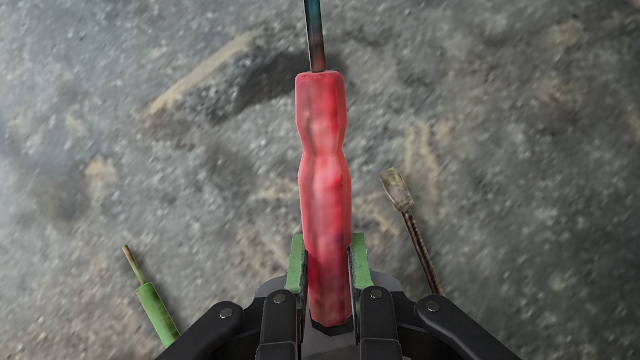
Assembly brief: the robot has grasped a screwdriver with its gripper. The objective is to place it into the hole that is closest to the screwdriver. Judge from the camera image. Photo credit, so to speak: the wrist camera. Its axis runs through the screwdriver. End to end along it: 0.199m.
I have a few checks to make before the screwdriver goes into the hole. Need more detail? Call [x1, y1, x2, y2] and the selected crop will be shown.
[240, 150, 450, 360]
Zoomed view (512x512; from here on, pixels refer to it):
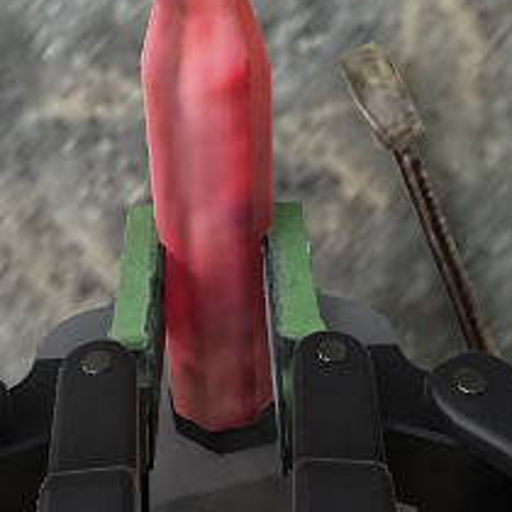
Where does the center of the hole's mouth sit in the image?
(233, 396)
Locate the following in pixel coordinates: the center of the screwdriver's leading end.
(222, 393)
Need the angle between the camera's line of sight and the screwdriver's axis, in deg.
43°
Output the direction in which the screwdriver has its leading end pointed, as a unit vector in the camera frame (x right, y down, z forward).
[0.06, 0.91, 0.41]
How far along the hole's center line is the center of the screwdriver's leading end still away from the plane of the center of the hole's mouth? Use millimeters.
1.9 mm
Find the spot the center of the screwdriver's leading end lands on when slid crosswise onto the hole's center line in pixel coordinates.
(232, 390)
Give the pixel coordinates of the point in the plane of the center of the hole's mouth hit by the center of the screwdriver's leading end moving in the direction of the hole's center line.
(223, 399)
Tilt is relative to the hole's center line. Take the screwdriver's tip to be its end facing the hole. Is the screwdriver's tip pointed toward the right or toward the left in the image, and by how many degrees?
Toward the left, 4°
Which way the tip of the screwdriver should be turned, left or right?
It should be turned to the right.
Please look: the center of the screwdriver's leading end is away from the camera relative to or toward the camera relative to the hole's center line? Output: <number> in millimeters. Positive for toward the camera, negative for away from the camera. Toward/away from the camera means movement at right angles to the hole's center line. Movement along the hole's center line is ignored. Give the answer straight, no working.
+0.6
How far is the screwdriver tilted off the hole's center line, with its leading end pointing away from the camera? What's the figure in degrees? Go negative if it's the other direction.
-1
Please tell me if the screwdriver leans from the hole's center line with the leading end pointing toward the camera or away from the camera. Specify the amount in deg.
toward, 1°
